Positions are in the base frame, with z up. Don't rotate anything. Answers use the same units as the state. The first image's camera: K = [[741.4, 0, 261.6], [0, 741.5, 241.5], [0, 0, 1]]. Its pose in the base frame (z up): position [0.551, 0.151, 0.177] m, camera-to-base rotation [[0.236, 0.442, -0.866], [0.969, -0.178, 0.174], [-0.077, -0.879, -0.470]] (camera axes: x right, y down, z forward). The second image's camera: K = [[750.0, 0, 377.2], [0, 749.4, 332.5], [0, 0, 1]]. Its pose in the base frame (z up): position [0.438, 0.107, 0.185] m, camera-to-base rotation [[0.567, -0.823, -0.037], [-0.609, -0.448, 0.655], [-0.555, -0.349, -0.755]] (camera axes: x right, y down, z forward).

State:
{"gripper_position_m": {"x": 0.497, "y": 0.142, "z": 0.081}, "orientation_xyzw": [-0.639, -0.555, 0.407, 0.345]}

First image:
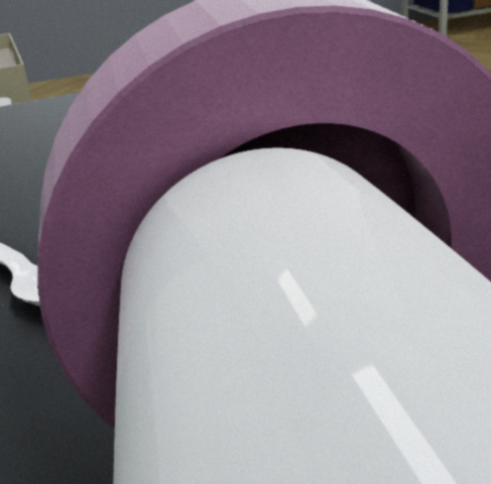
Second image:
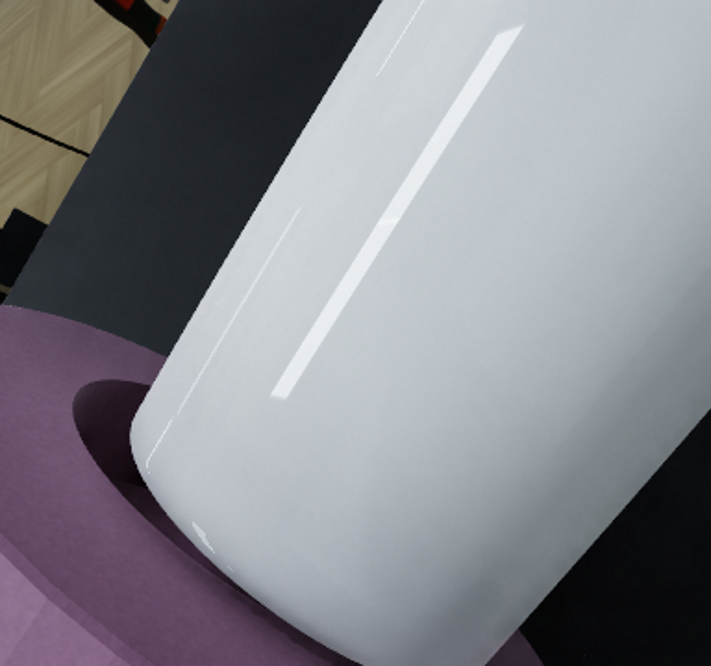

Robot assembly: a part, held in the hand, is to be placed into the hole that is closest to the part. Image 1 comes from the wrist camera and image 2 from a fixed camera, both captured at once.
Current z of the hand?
0.081

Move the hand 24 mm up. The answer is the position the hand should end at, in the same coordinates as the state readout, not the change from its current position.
{"x": 0.497, "y": 0.142, "z": 0.105}
